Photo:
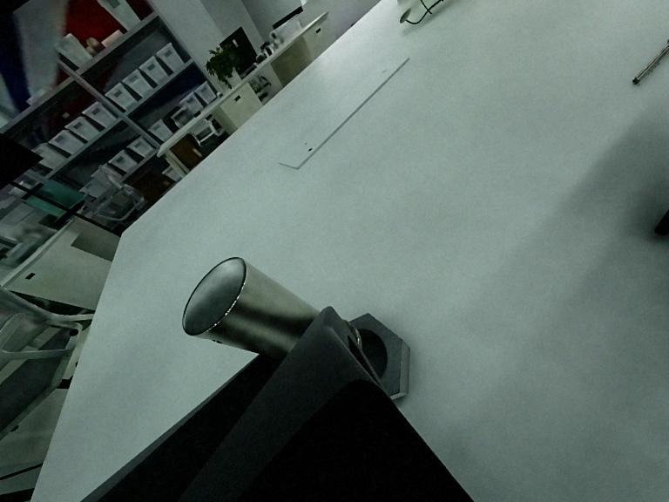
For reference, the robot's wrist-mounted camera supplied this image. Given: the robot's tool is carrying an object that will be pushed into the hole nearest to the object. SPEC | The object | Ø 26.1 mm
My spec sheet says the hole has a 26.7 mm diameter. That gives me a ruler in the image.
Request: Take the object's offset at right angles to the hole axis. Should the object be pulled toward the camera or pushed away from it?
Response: pulled
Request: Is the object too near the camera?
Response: No
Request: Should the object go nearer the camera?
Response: Yes
